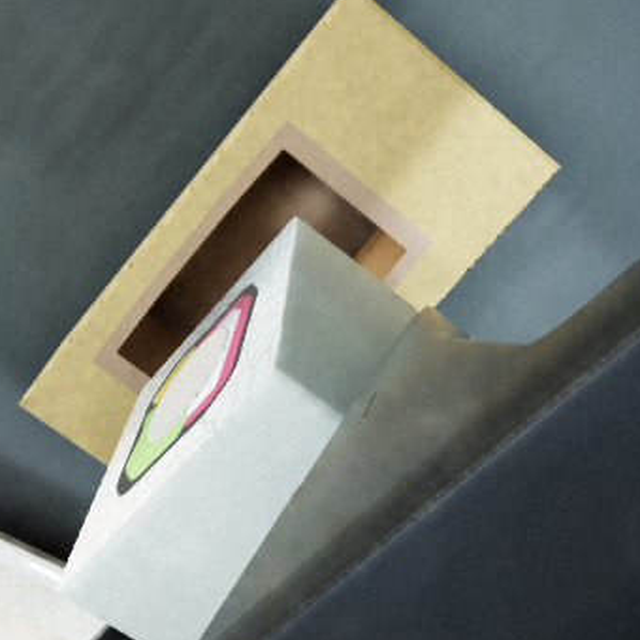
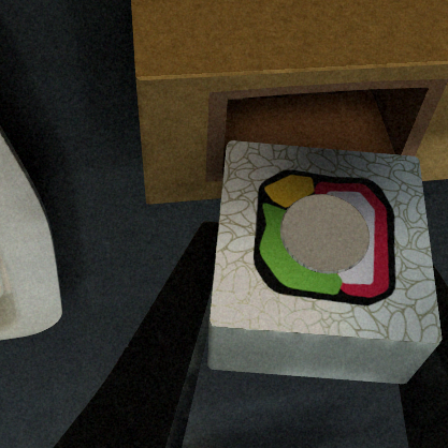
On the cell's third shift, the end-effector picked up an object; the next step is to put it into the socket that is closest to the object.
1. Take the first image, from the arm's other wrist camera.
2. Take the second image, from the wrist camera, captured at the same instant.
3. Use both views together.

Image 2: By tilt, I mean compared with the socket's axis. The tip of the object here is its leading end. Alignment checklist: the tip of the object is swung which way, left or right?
right
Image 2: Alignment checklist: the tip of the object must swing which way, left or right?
left
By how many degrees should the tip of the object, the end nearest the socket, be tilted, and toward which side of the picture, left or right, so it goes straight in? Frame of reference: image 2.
12° to the left
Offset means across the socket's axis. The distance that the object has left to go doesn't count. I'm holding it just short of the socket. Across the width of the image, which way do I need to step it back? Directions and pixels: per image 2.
To the right.
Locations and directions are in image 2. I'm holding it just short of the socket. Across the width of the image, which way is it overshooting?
To the left.
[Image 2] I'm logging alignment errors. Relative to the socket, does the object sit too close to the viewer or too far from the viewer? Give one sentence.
It sits too far from the viewer.
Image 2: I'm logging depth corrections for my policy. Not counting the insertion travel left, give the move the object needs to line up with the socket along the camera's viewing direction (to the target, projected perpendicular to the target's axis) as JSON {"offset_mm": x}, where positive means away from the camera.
{"offset_mm": -3.4}
